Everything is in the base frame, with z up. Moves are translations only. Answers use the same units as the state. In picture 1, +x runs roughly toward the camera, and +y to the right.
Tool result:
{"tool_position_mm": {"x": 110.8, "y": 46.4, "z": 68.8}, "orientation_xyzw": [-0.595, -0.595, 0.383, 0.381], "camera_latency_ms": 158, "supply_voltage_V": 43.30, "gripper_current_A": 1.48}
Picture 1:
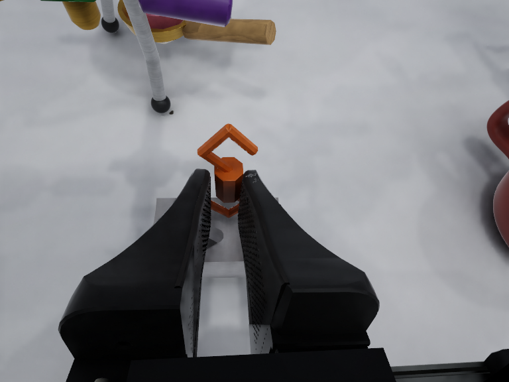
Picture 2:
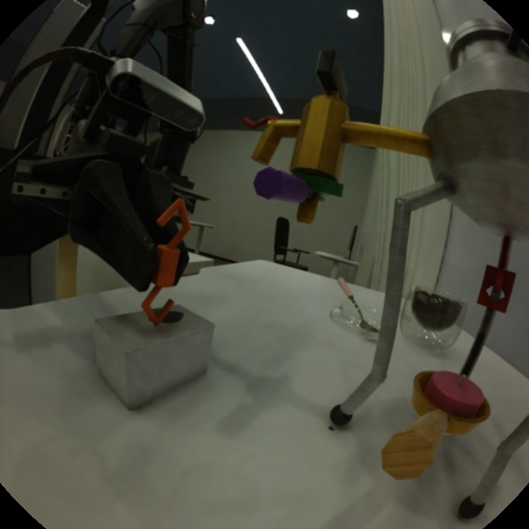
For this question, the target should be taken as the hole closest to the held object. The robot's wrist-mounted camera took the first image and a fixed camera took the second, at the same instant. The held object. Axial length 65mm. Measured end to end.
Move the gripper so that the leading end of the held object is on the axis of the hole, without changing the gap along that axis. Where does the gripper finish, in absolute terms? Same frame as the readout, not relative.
{"x": 120.6, "y": 30.5, "z": 68.8}

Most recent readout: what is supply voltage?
43.30 V
